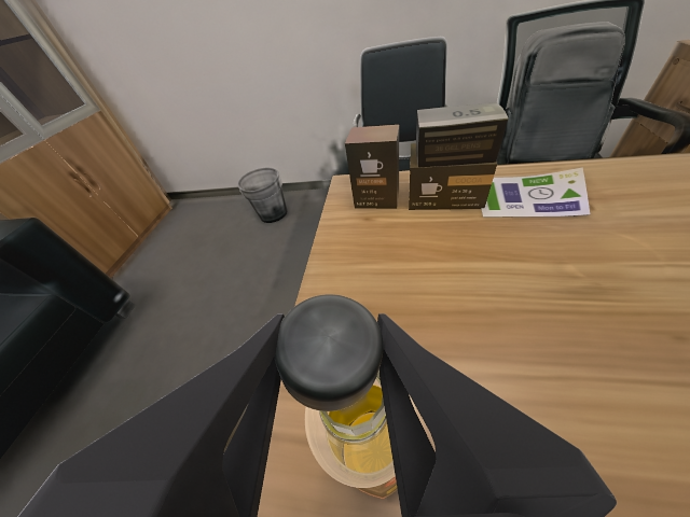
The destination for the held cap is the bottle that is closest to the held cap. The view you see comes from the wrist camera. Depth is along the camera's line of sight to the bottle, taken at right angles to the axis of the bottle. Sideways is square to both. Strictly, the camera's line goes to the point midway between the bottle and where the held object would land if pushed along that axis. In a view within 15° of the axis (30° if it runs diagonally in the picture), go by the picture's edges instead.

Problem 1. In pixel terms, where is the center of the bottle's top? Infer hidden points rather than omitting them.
[351, 388]
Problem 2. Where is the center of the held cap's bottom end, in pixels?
[329, 355]
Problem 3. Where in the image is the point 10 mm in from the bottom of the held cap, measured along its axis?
[329, 345]
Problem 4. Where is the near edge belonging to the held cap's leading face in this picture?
[350, 406]
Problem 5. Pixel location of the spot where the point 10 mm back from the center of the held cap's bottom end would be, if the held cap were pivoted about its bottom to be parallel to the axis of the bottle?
[324, 345]
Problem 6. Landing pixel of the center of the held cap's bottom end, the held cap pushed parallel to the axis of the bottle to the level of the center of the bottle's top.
[342, 383]
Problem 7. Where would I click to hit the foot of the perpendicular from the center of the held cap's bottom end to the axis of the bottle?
[339, 361]
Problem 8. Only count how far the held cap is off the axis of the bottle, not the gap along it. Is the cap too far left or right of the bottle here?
left
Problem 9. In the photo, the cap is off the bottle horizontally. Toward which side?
The left side
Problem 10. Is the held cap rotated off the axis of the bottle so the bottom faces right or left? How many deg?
9° left
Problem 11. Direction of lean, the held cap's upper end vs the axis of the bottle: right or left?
right
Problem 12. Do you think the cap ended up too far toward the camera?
No
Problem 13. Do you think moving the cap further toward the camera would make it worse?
No
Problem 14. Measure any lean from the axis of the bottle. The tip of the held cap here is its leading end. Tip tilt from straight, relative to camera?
5° away from the camera.
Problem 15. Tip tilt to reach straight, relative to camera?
5° toward the camera.
